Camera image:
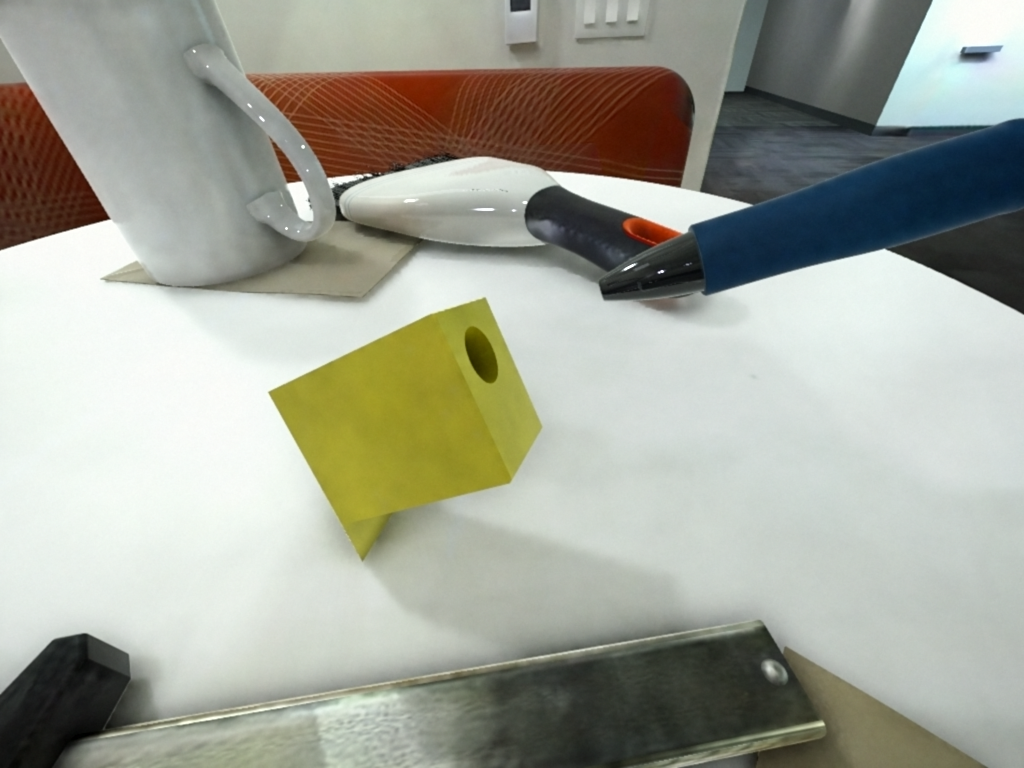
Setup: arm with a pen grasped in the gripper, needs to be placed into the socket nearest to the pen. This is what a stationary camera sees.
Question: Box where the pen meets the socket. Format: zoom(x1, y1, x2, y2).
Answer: zoom(420, 40, 890, 510)
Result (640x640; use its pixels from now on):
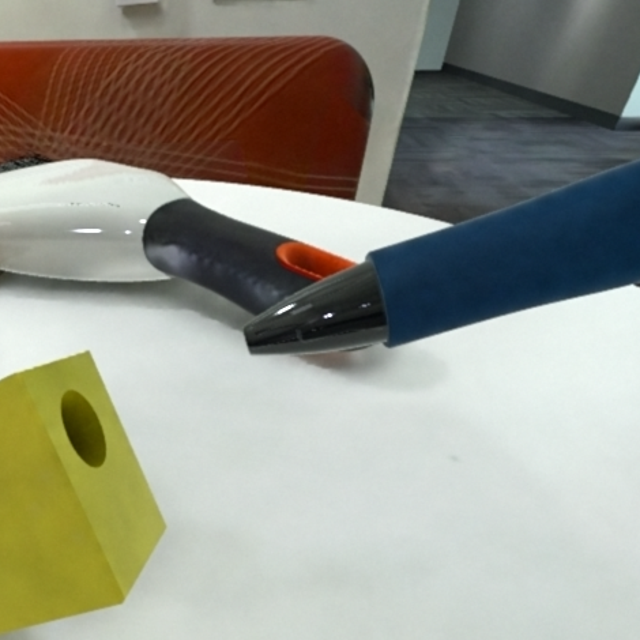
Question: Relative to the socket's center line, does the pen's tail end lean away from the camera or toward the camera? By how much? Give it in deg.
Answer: Away, 4°
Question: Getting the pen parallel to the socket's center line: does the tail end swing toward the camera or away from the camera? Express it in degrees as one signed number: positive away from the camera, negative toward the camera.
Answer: -4
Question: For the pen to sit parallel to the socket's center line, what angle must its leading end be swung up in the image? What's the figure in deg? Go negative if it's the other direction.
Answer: -6
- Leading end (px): (246, 340)
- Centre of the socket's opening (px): (84, 428)
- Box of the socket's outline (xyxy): [60, 389, 106, 467]
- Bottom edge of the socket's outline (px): (100, 466)
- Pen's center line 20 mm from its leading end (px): (418, 289)
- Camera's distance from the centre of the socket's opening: 8.2 cm
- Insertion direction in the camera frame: [-0.87, 0.31, 0.39]
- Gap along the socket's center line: 26.1 mm
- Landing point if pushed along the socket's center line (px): (74, 412)
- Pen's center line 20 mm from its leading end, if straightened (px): (415, 269)
